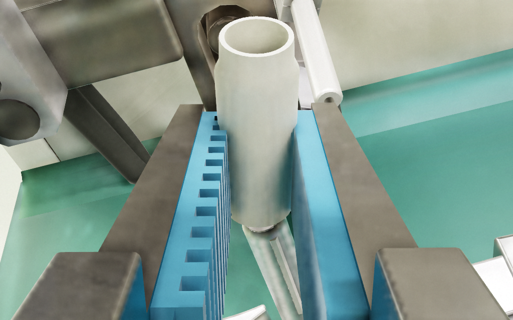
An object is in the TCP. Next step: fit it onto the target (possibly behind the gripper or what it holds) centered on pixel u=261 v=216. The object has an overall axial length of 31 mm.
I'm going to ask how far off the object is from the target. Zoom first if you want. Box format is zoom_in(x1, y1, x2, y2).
zoom_in(150, 30, 380, 260)
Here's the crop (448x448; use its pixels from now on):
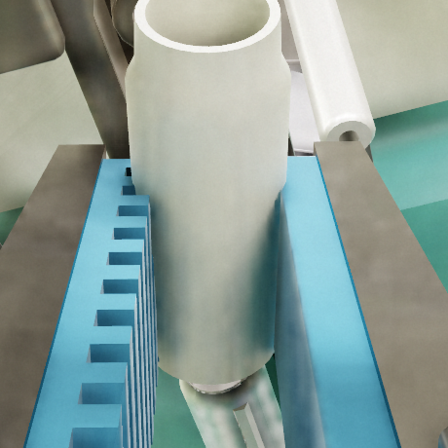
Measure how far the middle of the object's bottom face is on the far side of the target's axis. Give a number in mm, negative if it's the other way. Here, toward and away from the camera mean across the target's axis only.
-0.3
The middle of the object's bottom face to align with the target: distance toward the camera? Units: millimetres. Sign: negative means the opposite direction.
-0.3
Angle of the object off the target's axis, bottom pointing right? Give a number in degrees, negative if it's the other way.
-13
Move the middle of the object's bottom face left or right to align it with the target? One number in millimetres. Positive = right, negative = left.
-0.2
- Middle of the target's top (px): (218, 363)
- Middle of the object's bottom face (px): (210, 336)
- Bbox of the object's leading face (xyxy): [143, 288, 277, 388]
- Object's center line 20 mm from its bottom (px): (208, 142)
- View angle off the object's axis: 42°
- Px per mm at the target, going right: 11.9
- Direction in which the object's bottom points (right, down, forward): [0.01, 0.72, 0.69]
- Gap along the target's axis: 3.9 mm
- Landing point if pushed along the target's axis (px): (221, 365)
